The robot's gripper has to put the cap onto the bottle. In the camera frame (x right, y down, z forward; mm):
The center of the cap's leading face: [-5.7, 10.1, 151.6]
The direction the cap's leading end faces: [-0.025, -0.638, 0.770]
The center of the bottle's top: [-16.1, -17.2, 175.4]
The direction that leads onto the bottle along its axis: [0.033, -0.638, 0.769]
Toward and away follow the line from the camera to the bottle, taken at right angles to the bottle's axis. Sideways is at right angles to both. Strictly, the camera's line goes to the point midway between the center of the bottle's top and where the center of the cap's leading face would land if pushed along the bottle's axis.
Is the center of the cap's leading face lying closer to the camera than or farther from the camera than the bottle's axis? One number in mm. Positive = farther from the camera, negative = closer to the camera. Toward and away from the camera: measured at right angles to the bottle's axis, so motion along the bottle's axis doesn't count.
+4

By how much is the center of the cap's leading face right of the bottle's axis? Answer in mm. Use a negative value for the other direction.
+12

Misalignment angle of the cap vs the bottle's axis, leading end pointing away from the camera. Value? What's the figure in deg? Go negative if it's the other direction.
+1

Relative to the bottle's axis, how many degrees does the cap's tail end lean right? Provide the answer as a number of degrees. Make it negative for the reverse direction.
+3
